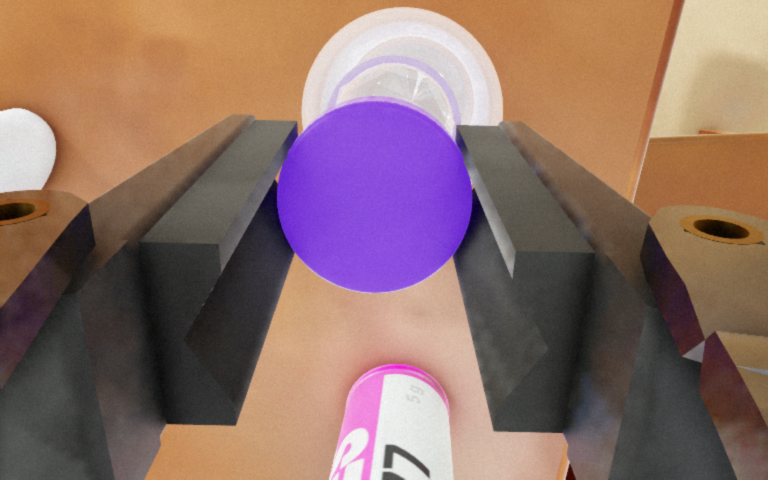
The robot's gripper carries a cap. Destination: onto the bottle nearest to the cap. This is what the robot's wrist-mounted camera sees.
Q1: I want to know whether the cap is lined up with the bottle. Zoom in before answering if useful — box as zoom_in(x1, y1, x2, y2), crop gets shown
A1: zoom_in(210, 0, 550, 340)
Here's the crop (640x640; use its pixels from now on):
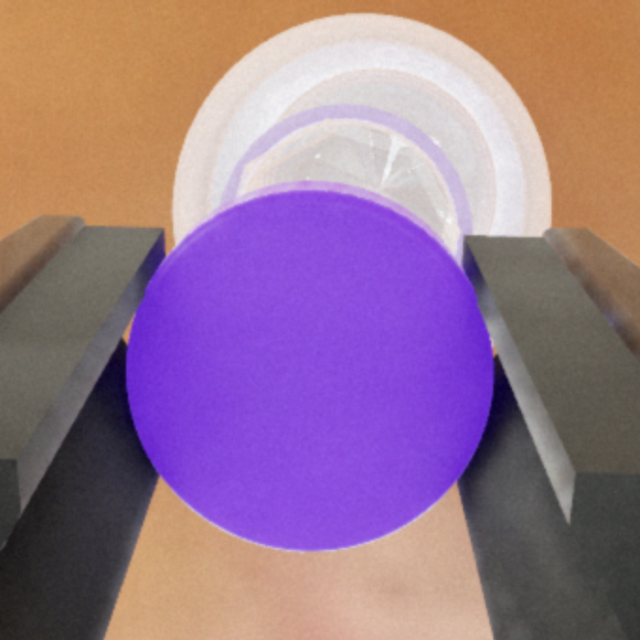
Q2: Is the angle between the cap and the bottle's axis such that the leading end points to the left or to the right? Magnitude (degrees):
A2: left, 4°
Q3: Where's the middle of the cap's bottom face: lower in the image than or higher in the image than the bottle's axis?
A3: lower
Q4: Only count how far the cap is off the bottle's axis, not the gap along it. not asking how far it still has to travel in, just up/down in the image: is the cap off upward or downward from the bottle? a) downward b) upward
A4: a
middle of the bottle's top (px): (339, 243)
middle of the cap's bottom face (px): (311, 357)
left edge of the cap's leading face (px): (140, 357)
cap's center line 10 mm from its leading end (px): (310, 377)
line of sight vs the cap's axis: 10°
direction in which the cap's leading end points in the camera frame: [0.00, -0.26, 0.97]
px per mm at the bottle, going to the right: 8.8
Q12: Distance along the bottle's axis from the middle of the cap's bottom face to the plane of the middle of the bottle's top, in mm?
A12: Unclear from nearly end-on: probably 15 to 29 mm. A look from the side would help.
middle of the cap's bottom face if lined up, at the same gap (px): (325, 262)
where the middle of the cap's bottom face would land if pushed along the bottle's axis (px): (328, 321)
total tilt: 4°
